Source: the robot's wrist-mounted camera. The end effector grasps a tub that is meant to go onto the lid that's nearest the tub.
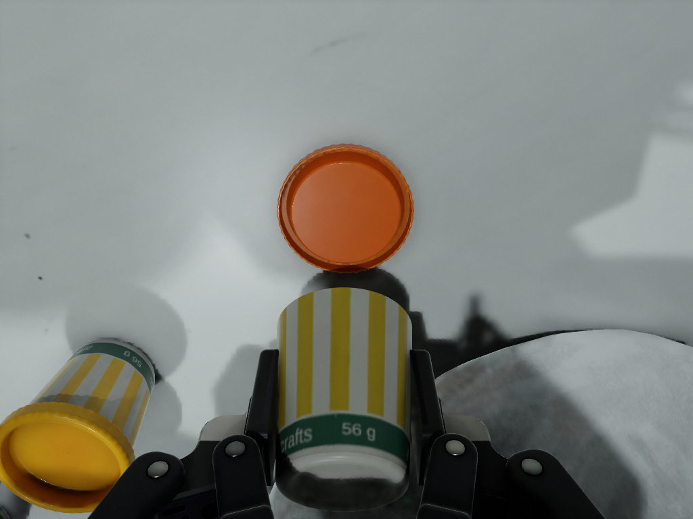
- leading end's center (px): (344, 331)
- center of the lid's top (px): (345, 215)
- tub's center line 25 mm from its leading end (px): (343, 395)
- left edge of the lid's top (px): (289, 214)
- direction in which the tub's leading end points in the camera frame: [0.01, -0.72, 0.69]
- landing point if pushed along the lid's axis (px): (345, 280)
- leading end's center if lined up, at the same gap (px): (344, 257)

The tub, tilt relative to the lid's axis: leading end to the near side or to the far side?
near side

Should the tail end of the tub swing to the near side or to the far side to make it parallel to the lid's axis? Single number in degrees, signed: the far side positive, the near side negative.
-19.1

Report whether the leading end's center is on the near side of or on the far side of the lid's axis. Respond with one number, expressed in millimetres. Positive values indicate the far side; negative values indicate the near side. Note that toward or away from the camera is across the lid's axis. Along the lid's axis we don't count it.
28.3

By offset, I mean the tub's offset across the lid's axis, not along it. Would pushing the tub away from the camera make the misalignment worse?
Yes

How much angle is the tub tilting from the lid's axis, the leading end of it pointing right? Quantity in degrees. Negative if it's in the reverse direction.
0.1
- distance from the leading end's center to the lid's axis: 28.3 mm
